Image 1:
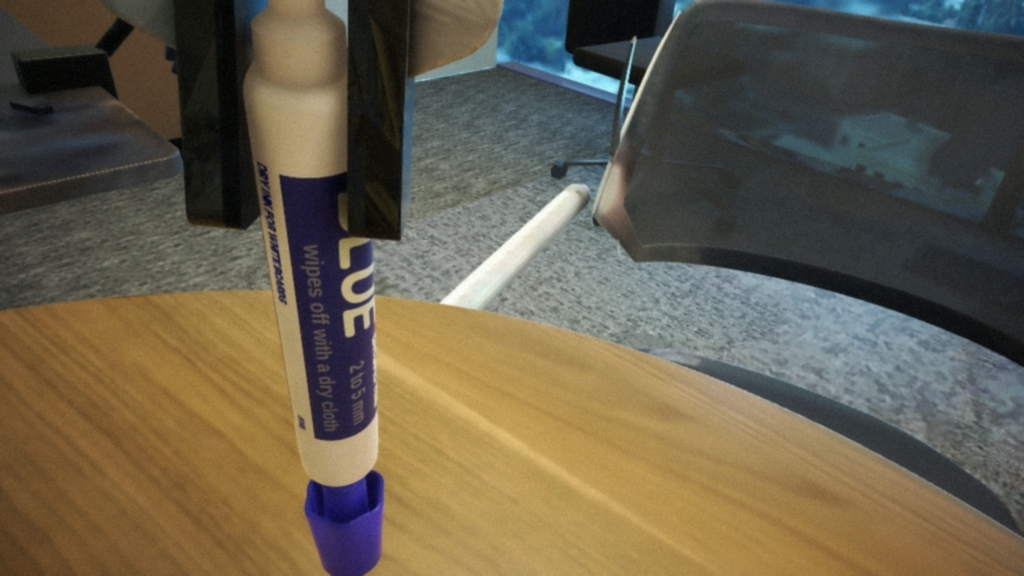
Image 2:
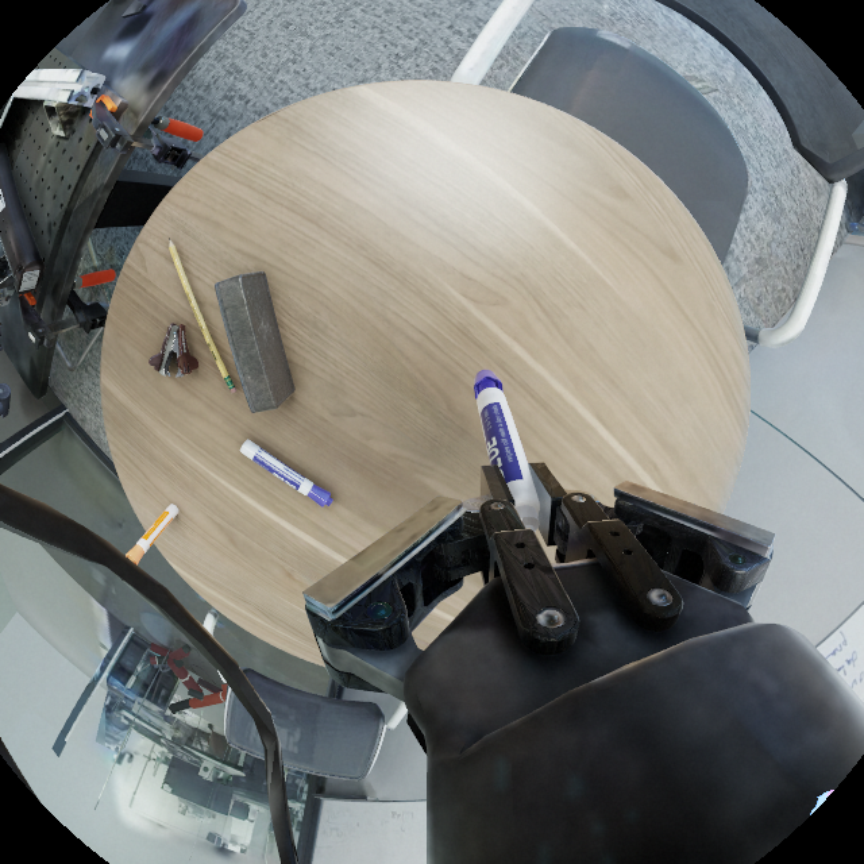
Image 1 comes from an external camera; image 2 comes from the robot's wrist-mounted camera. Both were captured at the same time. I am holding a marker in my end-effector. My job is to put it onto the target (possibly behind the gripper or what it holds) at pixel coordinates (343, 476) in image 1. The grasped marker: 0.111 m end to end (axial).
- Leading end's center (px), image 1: (340, 454)
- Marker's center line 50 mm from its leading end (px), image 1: (324, 293)
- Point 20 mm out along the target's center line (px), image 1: (336, 413)
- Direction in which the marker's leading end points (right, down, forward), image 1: [-0.12, 0.74, 0.66]
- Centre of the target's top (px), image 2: (489, 394)
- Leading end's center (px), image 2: (490, 399)
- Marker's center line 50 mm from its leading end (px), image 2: (505, 451)
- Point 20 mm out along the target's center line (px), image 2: (493, 406)
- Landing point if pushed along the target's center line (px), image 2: (489, 395)
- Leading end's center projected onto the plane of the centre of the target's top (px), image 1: (342, 477)

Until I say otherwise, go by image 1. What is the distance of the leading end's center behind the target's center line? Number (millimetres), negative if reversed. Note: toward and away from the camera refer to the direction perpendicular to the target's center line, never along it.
-0.3

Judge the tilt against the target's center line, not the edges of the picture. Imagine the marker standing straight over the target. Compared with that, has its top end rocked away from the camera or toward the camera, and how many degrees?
Toward the camera, 9.7 degrees.
